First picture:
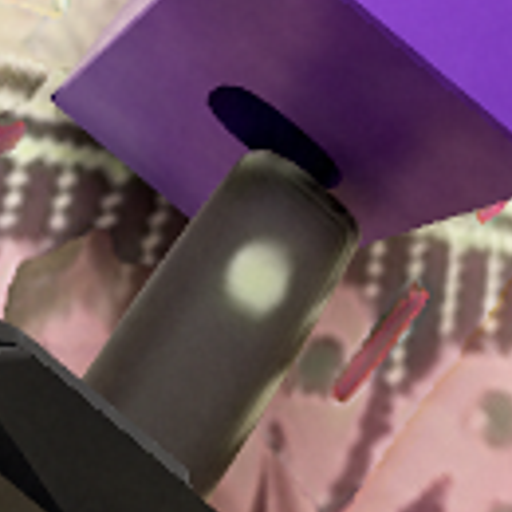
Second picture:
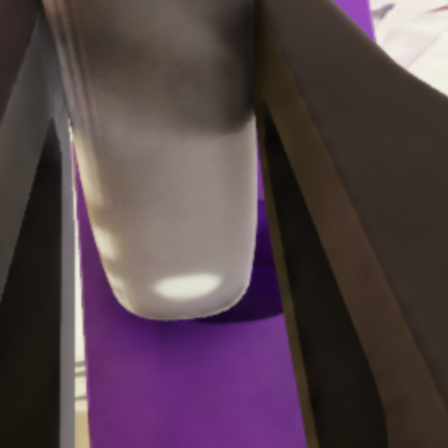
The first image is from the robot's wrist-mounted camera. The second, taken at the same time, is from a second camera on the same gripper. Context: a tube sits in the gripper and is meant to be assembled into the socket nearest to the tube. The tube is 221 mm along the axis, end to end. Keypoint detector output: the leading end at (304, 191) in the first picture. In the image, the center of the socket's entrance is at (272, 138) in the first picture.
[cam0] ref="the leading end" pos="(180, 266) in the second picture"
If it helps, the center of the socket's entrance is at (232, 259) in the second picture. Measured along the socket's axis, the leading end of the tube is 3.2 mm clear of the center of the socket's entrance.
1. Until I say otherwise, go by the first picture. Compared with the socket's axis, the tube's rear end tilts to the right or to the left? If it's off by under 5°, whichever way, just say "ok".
ok
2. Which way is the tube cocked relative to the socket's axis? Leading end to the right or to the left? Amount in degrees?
0°
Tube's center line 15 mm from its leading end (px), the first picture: (238, 293)
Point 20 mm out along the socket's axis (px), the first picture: (184, 271)
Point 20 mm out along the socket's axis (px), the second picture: (230, 202)
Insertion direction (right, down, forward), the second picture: [0.05, 0.44, 0.90]
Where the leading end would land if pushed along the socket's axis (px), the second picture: (181, 274)
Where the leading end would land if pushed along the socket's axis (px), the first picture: (317, 171)
